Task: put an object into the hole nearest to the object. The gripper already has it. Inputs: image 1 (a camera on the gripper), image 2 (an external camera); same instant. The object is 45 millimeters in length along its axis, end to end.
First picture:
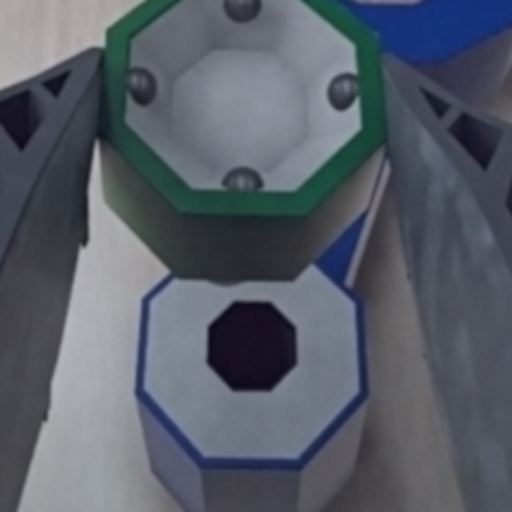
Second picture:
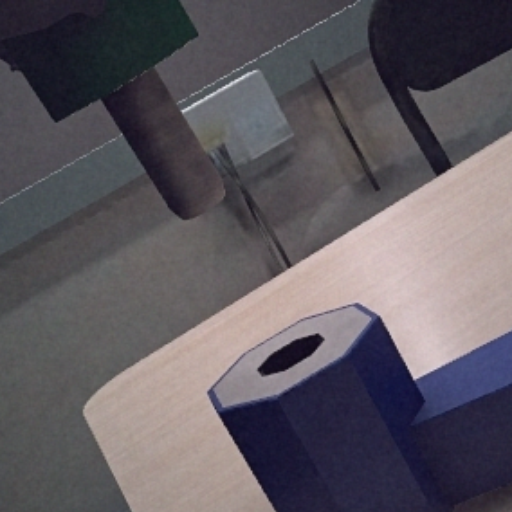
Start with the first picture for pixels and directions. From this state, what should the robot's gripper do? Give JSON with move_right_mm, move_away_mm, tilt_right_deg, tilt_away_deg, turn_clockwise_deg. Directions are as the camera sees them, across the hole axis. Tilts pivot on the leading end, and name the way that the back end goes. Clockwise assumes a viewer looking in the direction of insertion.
{"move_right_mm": 3.4, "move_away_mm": 0.2, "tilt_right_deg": -3, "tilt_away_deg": 3, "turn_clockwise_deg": 0}
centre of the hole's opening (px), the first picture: (251, 345)
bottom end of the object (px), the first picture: (226, 252)
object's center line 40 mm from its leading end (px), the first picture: (241, 104)
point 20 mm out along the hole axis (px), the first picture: (251, 291)
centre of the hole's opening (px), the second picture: (290, 354)
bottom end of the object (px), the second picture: (204, 207)
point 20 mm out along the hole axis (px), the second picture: (241, 267)
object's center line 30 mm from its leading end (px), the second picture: (118, 69)
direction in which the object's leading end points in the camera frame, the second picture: [0.49, 0.81, 0.31]
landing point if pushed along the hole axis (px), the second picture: (285, 351)
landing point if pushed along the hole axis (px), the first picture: (229, 347)
